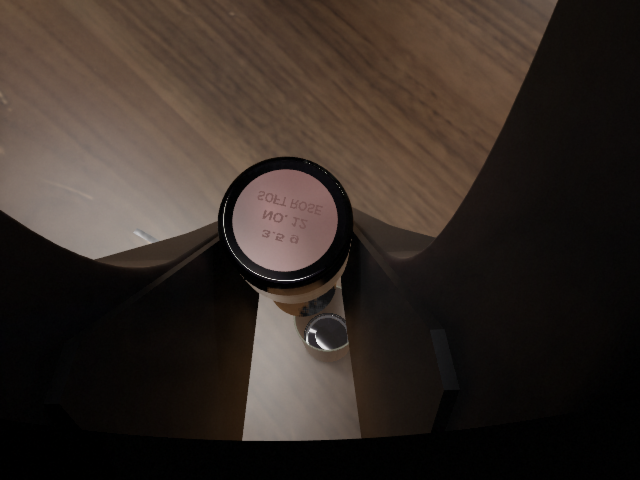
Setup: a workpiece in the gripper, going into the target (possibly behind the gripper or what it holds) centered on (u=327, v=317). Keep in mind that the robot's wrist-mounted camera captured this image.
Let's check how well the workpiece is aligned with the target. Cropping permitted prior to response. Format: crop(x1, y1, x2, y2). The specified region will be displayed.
crop(160, 180, 390, 410)
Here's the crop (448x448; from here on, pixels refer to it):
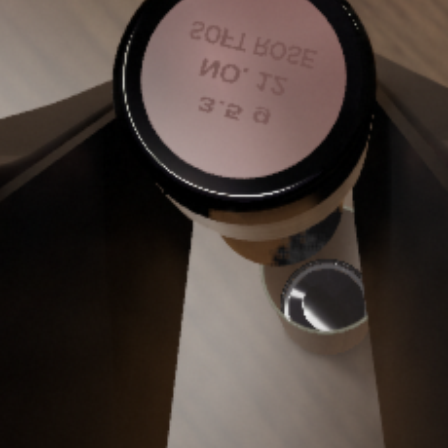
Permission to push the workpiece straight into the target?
No. Swing the workpiece's rear end 3° toward the top of the picture, pivoting on its leading end. Shift the workpiece 6 mm to the right and 4 mm toward the bottom of the picture. Then slide it straight in.
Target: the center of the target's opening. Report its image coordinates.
(325, 267)
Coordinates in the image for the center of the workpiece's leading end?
(277, 200)
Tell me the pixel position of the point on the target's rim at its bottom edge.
(326, 330)
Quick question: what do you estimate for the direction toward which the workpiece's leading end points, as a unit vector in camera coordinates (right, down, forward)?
[0.01, 0.21, 0.98]
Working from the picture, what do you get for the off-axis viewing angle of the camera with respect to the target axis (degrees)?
8°
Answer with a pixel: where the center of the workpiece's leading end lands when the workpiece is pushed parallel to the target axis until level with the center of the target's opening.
(286, 238)
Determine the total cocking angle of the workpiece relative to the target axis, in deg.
3°
